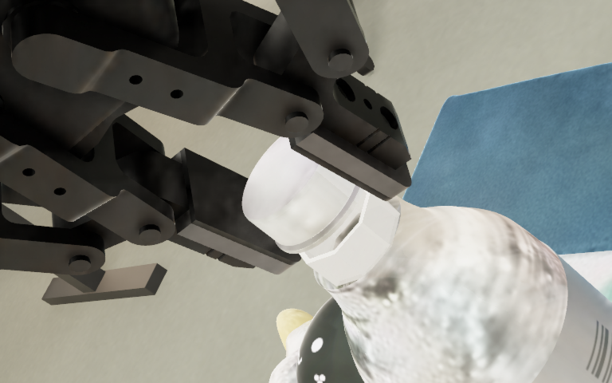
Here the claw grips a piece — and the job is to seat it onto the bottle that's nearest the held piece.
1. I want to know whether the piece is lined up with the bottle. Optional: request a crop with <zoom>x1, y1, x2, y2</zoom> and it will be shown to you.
<zoom>230, 120, 400, 290</zoom>
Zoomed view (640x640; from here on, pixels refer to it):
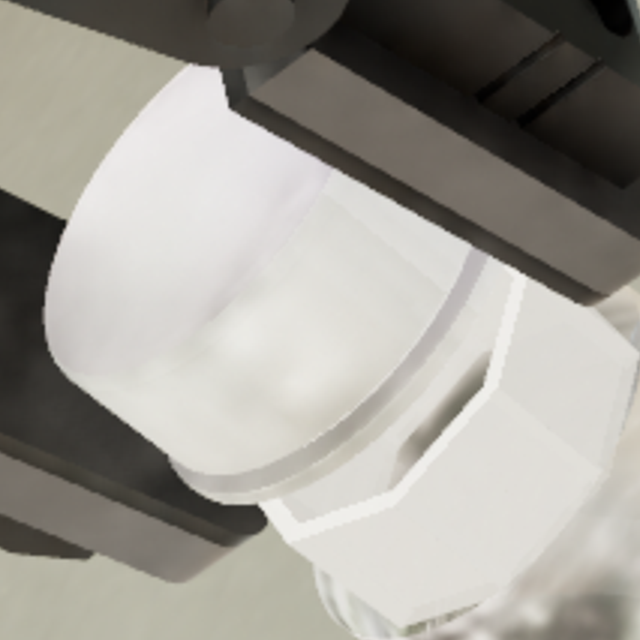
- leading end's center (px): (346, 304)
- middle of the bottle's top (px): (383, 374)
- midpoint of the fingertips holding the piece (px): (345, 276)
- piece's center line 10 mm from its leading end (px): (240, 218)
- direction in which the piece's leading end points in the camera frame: [0.69, 0.56, 0.46]
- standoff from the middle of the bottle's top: 3.7 mm
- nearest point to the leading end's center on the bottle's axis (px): (344, 344)
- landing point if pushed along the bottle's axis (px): (385, 335)

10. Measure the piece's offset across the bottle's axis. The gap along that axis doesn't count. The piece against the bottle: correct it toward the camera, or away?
toward the camera

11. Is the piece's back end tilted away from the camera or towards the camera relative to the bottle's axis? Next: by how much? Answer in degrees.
0 deg
